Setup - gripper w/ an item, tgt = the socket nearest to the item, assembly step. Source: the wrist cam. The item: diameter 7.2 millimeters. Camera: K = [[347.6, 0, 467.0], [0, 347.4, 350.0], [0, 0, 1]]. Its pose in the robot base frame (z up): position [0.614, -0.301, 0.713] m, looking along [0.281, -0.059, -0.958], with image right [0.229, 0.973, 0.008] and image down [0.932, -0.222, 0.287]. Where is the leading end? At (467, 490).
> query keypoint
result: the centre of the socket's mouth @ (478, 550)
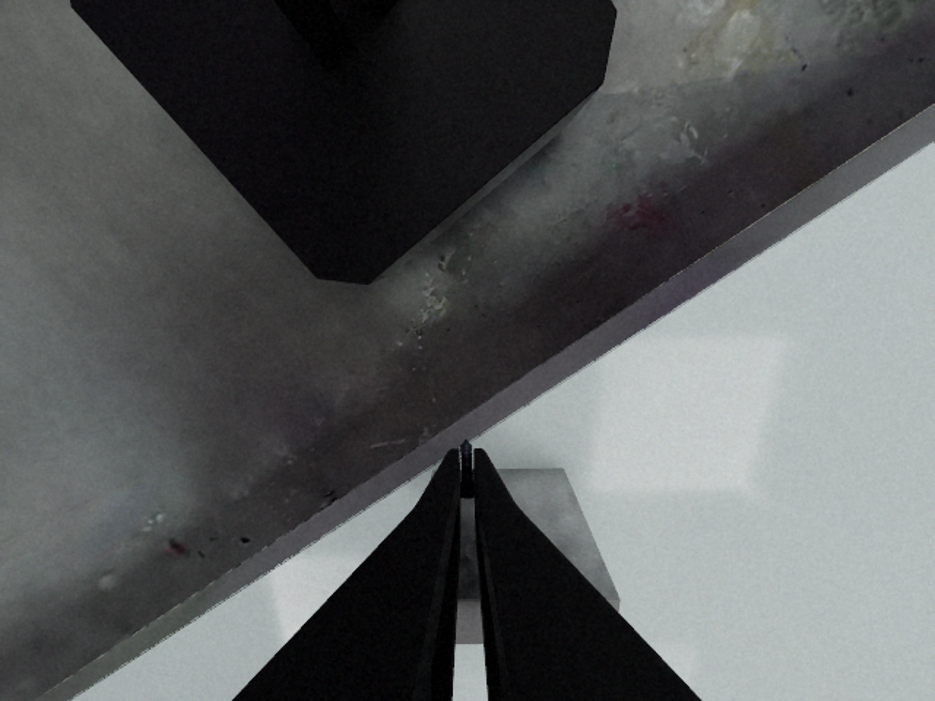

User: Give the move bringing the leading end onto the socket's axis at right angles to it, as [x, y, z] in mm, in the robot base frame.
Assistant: [0.6, 2.8, 3.7]

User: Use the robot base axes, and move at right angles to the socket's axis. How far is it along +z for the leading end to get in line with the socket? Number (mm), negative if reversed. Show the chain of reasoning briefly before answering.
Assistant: Move right ≈ 2.9 mm, along [0.21, 0.98, 0.01]
Move farther from the camera ≈ -3.6 mm, along [0.00, 0.01, -1.00]
z: 2.9 × 0.01 + -3.6 × -1.0 = 3.6 mm
Answer: 3.6

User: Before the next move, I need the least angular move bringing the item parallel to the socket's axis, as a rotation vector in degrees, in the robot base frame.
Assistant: [-1, -4, 0]

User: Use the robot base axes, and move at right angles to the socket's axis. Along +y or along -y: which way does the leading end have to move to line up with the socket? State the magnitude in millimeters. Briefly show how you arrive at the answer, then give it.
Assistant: Move right ≈ 2.9 mm, along [0.21, 0.98, 0.01]
Move farther from the camera ≈ -3.6 mm, along [0.00, 0.01, -1.00]
y: 2.9 × 0.98 + -3.6 × 0.01 = 2.8 mm
Answer: +y, 2.8 mm

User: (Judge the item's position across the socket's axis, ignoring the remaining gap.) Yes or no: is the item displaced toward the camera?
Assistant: No

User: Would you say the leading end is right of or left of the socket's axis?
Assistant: Left

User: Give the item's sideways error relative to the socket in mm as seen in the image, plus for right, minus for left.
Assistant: -2.9 mm

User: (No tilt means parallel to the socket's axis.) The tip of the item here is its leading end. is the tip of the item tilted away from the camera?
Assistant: yes

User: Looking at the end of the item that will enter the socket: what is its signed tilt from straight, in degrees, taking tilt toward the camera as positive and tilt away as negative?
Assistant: -4°
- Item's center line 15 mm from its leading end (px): (466, 449)
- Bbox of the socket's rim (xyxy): [464, 540, 491, 561]
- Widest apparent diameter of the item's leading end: 23 px
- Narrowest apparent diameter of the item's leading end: 17 px
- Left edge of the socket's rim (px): (464, 550)
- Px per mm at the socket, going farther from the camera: 2.7
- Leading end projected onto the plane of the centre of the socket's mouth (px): (468, 541)
